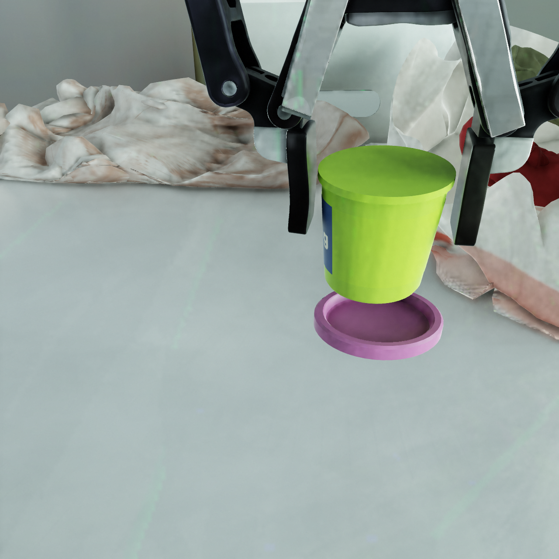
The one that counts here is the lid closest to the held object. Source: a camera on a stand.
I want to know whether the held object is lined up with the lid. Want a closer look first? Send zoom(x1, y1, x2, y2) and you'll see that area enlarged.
zoom(220, 70, 530, 380)
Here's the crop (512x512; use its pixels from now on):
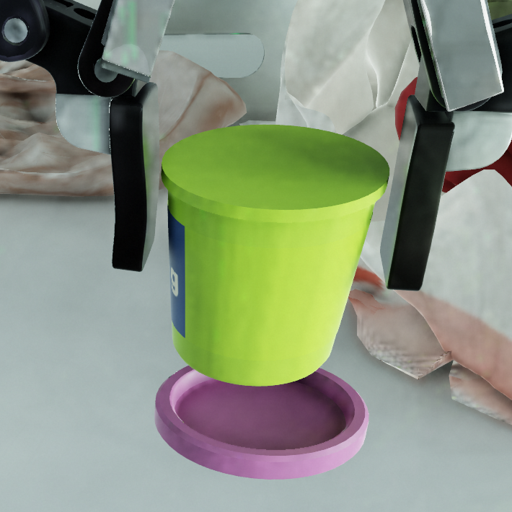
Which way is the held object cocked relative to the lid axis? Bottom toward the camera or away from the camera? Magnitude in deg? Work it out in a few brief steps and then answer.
If it were straight, the held object would be seen about 62° from end-on
It's seen about 56° from end-on
Its top leans 62 - 56 = 6° toward the camera, so its bottom points away from the camera
Answer: Away, 6°
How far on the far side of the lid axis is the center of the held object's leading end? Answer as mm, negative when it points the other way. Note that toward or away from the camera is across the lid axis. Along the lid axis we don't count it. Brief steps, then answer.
Bottom at (250, 343), lid at (260, 400)
Gap along the axis ≈ 13.1 mm
Pushed straight in, it lands at (247, 390)
Its miss has a component of 9.7 px away from the camera
Scale that way ≈ 2.11 px/mm
Offset = 9.7 / 2.11 = 4.6 mm
Answer: 4.6
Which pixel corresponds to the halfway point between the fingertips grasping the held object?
(264, 276)
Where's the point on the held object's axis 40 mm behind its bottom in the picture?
(263, 191)
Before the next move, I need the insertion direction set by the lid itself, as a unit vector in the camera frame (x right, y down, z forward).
[0.01, 0.88, 0.48]
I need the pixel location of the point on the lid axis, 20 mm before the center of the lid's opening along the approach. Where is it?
(267, 327)
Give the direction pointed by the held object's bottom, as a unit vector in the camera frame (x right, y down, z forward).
[0.03, 0.82, 0.57]
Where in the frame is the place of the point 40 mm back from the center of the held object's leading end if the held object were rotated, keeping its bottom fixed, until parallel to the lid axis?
(263, 183)
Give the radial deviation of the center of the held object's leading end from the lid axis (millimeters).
5.7 mm
